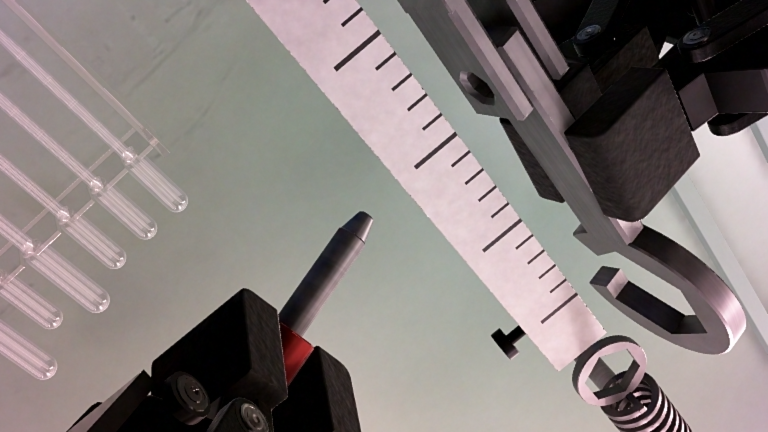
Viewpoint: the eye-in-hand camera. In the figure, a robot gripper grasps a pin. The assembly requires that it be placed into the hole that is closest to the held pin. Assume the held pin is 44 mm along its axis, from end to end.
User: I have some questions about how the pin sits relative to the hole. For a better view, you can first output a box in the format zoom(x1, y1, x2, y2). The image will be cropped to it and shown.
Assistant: zoom(240, 60, 610, 430)
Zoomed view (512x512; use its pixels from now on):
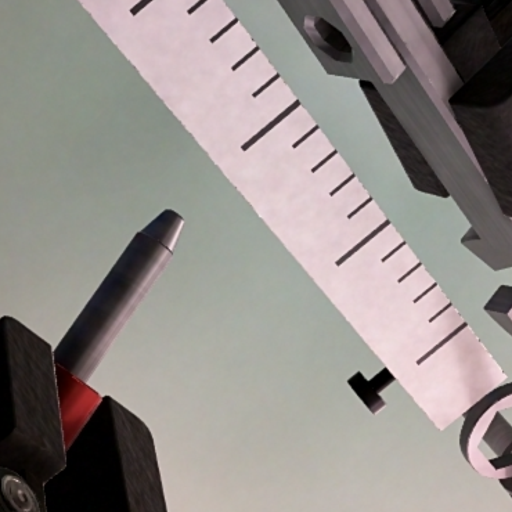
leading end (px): (176, 214)
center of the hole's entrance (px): (329, 38)
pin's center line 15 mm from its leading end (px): (100, 322)
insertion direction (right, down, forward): [0.65, -0.72, 0.24]
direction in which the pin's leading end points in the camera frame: [0.56, -0.80, 0.21]
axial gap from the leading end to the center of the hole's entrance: 24.8 mm
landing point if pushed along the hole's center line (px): (311, 64)
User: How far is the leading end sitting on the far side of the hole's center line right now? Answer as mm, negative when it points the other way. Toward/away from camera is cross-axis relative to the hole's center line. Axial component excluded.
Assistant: 8.8
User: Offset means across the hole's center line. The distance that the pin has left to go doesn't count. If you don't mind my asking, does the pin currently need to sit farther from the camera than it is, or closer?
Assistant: closer
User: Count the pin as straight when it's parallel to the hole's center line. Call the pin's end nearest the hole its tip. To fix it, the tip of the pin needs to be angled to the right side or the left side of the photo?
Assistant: It needs to be angled to the right side.
